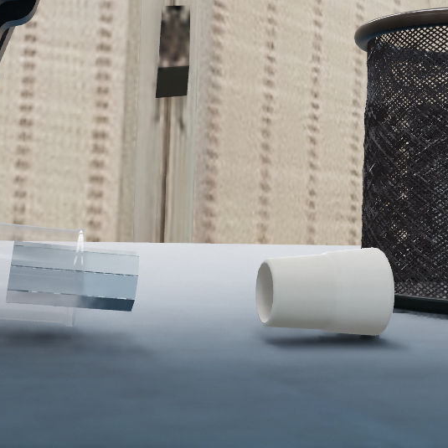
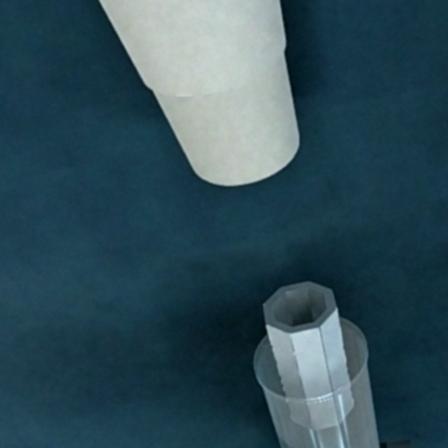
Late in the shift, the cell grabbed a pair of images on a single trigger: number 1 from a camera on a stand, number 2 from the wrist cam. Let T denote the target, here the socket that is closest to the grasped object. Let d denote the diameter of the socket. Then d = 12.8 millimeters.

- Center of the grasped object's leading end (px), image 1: (134, 281)
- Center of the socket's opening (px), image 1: (264, 292)
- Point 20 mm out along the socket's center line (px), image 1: (173, 293)
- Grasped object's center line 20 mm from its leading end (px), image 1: (33, 273)
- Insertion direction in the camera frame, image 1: [0.93, 0.06, 0.37]
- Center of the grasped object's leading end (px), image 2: (299, 306)
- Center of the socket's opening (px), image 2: (247, 153)
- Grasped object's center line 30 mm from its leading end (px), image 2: (325, 422)
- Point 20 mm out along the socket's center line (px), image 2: (283, 259)
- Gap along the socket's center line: 28.3 mm
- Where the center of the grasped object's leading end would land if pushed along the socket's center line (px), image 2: (251, 163)
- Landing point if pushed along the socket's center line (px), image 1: (265, 280)
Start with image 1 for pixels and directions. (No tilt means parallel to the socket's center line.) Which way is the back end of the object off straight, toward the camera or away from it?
Away from the camera, by 3.1°.
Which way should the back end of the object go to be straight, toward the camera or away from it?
Toward the camera, by 3.1°.
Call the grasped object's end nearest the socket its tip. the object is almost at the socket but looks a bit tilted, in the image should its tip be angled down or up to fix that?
its tip should be angled up.
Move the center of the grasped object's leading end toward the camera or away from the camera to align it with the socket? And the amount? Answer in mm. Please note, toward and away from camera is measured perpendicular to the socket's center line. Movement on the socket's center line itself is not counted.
Away, 0.9 mm
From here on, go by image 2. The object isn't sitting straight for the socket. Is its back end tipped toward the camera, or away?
Toward
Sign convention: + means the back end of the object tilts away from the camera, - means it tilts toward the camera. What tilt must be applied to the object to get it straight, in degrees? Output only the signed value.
+3.8
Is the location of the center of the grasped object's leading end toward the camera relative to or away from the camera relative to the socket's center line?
Toward
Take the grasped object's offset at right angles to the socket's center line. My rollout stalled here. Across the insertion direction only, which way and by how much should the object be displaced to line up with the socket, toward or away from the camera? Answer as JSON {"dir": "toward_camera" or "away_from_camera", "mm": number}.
{"dir": "away_from_camera", "mm": 2.7}
